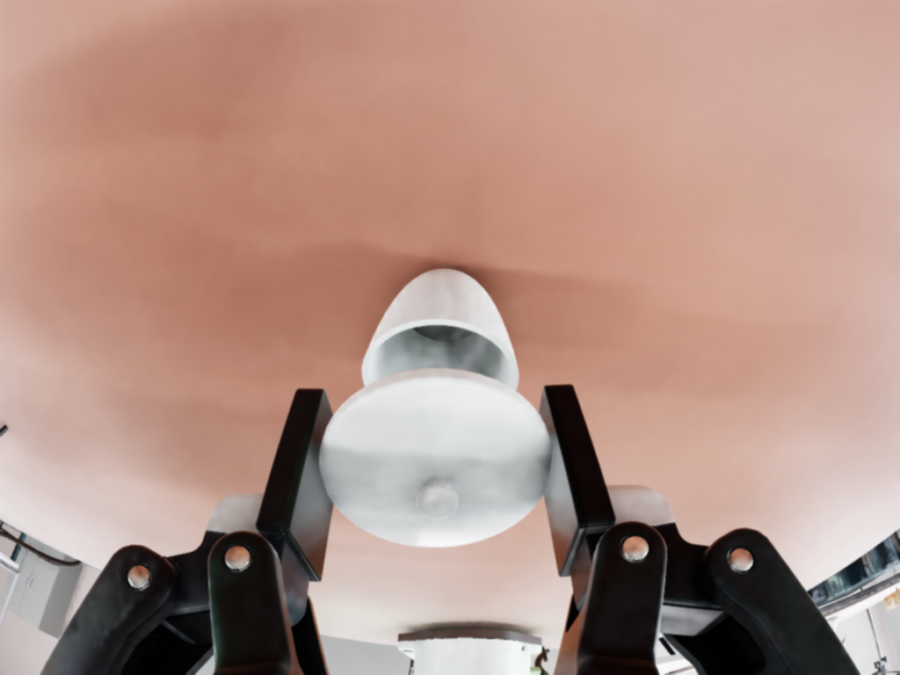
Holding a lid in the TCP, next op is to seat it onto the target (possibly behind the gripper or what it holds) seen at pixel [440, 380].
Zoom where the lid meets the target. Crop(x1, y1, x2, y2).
crop(250, 130, 660, 540)
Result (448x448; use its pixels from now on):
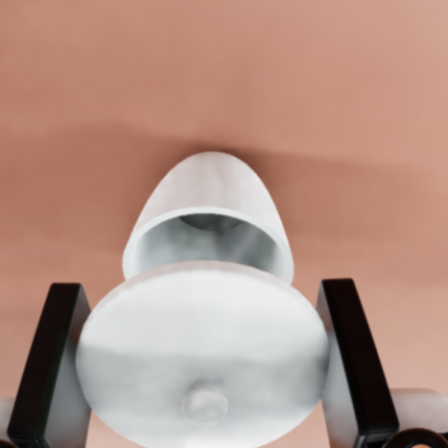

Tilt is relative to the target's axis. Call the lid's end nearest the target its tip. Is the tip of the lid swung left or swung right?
It's swung left.

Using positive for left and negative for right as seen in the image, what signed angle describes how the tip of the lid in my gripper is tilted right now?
3.4°

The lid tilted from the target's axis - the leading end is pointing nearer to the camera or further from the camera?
Further

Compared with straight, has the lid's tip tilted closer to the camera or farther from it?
Farther from the camera.

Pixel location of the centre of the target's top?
(208, 274)

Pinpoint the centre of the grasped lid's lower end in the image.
(203, 366)

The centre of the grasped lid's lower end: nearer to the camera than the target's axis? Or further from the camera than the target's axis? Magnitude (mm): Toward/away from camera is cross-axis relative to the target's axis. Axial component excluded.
Nearer, 4 mm

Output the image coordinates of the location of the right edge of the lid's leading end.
(325, 366)

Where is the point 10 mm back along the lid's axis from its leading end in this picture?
(204, 402)

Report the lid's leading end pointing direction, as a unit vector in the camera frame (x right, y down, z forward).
[-0.04, -0.45, 0.89]

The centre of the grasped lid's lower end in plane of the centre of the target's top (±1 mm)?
No

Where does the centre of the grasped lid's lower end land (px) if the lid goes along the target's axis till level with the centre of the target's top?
(209, 264)

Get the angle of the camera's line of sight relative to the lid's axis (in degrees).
43.2°
